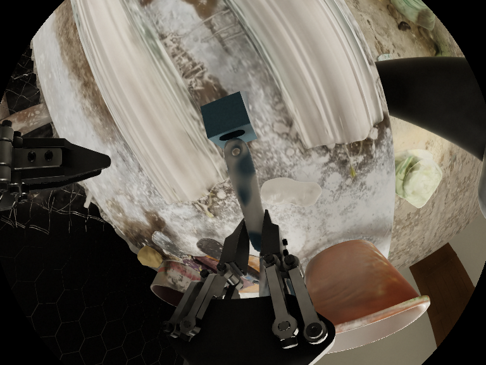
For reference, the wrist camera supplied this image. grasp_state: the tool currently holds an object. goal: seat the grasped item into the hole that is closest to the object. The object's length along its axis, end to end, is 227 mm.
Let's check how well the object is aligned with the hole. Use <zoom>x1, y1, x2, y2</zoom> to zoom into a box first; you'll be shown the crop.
<zoom>150, 110, 290, 250</zoom>
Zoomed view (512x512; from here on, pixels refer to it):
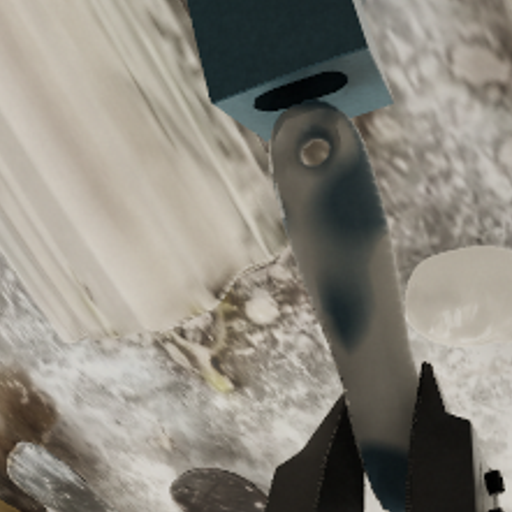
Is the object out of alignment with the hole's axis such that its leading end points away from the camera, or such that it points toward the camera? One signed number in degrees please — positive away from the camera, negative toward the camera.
5
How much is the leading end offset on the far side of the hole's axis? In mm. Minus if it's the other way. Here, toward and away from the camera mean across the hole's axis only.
2.2
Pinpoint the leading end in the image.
(302, 105)
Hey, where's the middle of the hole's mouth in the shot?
(300, 92)
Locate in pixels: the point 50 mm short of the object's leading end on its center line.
(355, 284)
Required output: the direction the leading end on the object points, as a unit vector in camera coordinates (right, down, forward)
[-0.28, -0.94, 0.18]
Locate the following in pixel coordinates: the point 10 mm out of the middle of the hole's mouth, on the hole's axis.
(310, 126)
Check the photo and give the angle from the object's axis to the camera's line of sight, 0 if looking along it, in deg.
65°
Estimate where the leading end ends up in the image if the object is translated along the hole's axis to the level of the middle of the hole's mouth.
(299, 95)
